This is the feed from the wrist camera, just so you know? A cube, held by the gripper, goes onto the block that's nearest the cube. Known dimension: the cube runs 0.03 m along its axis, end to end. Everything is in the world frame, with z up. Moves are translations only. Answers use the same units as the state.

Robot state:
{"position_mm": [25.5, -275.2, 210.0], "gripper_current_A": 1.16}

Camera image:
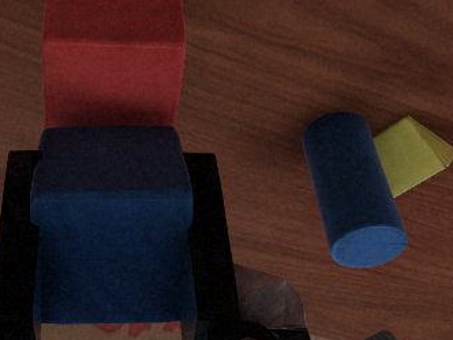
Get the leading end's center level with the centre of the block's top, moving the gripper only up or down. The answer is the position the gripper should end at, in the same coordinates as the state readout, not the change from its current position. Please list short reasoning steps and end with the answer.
Now at [25.5, -275.2, 210.0]
Move by [0.0, 0.0, -7.7]
x: 25.5 + 0.0 = 25.5
y: -275.2 + 0.0 = -275.2
z: 210.0 - 7.7 = 202.3
Final answer: [25.5, -275.2, 202.3]
